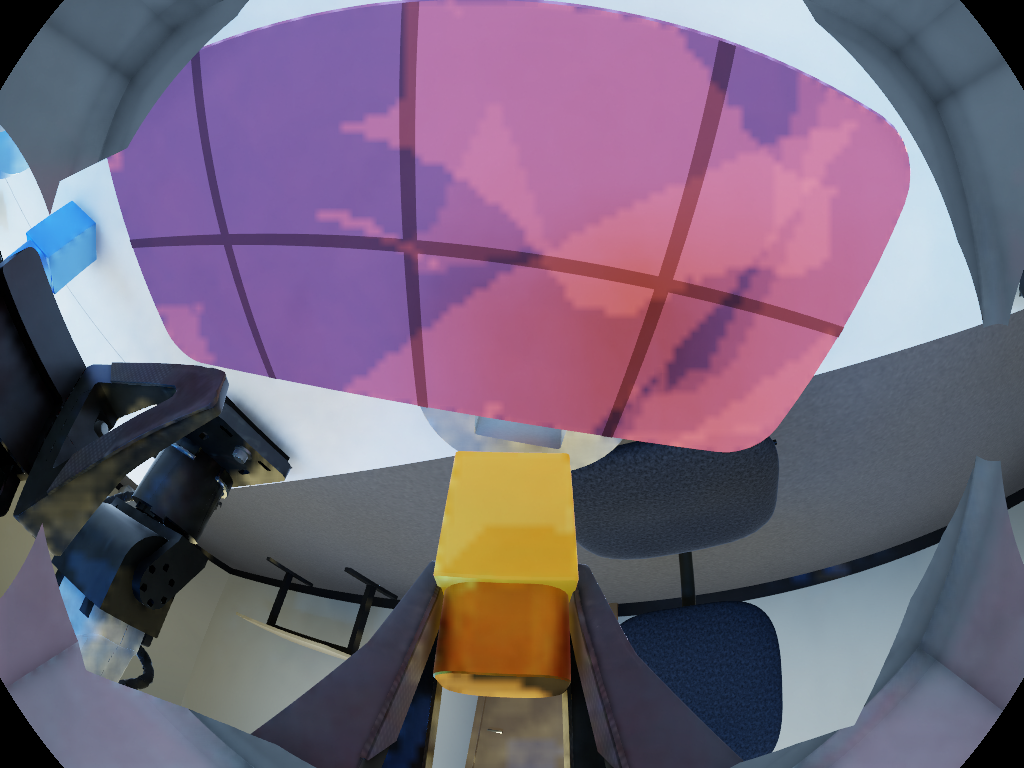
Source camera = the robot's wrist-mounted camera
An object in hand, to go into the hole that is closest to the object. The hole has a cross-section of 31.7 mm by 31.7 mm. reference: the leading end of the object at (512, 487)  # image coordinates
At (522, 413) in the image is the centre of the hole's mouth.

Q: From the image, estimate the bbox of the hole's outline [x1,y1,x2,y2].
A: [474, 370, 580, 449]

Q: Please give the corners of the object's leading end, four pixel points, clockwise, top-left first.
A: (454, 449), (570, 452), (561, 517), (465, 515)

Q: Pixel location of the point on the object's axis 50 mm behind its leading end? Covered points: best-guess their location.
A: (504, 655)

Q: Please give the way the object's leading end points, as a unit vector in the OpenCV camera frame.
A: [0.04, -0.60, 0.80]

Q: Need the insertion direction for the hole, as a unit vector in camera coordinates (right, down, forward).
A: [0.14, -0.68, 0.72]

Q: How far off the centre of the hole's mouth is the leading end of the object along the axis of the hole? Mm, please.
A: 27.6 mm

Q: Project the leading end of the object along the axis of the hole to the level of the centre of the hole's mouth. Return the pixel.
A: (524, 418)

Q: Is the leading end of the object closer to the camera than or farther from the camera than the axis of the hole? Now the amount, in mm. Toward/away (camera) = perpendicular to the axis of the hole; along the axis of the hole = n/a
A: Farther, 2.2 mm

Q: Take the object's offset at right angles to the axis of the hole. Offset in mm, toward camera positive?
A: -2.2 mm

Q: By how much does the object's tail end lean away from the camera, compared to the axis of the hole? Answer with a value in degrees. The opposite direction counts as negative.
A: -7

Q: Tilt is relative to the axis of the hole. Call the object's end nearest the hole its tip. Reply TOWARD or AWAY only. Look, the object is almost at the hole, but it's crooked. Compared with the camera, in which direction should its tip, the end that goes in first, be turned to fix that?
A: TOWARD

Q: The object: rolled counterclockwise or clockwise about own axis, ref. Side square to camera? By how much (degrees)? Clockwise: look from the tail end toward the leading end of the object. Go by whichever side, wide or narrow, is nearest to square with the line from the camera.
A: Counterclockwise, 2 degrees

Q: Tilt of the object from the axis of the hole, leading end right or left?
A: Left

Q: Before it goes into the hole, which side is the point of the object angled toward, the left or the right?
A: It's angled toward the left.

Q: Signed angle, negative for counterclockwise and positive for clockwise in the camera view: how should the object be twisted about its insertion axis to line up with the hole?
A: 8°

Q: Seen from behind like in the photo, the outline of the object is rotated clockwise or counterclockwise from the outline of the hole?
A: counterclockwise
